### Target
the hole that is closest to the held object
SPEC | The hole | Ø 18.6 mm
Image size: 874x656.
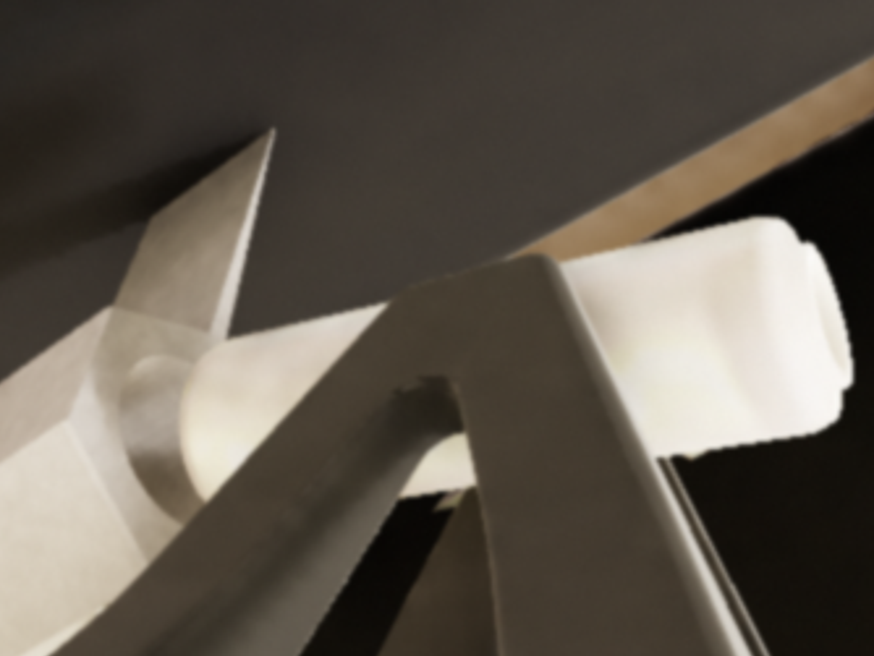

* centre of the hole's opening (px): (189, 440)
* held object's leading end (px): (219, 432)
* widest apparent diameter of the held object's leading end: 161 px
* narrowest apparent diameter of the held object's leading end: 96 px
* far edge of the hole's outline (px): (236, 410)
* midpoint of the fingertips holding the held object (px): (526, 356)
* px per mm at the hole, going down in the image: 10.1
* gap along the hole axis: 7 mm
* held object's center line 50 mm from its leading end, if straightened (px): (652, 153)
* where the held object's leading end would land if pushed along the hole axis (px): (163, 467)
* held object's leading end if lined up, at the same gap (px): (242, 405)
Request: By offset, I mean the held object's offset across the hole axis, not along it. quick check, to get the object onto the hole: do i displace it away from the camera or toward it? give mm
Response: away from the camera, 5 mm
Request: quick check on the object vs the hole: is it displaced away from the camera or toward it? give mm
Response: toward the camera, 5 mm
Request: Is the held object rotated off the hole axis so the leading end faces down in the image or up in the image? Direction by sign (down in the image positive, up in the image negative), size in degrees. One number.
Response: -17
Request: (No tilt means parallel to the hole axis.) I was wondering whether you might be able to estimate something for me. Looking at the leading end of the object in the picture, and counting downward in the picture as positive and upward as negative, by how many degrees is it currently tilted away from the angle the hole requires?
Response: -17°
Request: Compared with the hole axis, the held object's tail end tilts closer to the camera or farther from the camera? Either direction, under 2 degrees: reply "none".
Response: closer
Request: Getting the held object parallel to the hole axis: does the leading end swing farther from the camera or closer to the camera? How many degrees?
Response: closer, 4 degrees
